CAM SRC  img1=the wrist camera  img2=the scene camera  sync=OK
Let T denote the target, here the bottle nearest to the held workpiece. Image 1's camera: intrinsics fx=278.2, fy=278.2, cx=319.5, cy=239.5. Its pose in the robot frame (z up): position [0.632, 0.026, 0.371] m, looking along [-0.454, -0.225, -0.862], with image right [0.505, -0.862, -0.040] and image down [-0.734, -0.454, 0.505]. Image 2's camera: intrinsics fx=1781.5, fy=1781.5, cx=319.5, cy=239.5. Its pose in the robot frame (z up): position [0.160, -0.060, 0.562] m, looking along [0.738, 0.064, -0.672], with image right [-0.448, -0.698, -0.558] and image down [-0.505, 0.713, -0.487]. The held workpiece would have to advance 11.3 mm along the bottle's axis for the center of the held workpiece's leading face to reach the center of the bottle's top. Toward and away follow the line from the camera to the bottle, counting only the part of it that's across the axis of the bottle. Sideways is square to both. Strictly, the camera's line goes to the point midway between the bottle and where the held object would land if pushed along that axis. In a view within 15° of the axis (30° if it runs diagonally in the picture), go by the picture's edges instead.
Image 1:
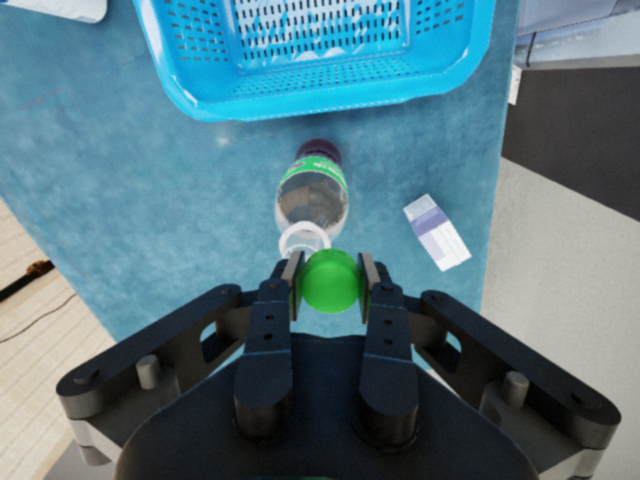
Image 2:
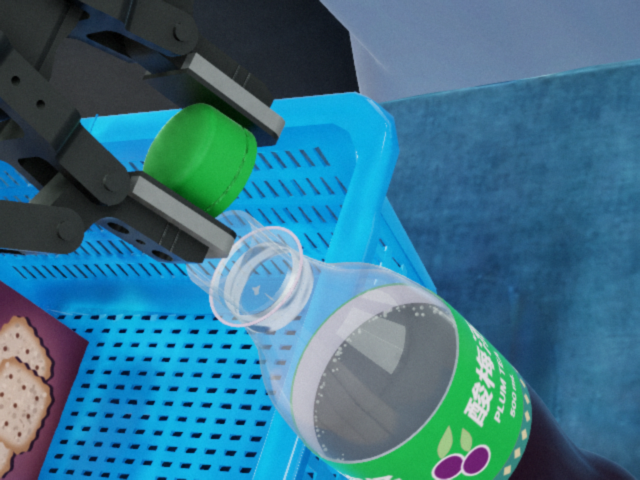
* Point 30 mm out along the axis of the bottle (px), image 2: (155, 194)
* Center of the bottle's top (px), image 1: (302, 262)
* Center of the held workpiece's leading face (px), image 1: (330, 274)
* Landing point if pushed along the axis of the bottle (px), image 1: (330, 262)
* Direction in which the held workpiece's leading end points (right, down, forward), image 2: [0.70, 0.48, 0.53]
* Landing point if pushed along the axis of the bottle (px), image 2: (243, 197)
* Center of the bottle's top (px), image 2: (221, 247)
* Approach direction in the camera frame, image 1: [0.04, -0.50, 0.86]
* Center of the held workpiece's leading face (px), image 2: (219, 176)
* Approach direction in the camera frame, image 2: [0.56, 0.49, 0.67]
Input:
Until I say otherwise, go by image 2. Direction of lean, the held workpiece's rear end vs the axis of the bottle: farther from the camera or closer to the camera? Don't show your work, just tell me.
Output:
Farther
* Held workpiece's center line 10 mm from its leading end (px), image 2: (193, 158)
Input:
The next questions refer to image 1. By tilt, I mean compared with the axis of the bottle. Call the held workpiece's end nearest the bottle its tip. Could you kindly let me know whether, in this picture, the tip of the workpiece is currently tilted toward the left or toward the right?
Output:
The tip is tilted toward the right.
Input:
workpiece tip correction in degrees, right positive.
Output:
-2
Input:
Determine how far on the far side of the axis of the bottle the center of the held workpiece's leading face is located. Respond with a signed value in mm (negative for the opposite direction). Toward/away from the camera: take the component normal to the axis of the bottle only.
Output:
-1.7
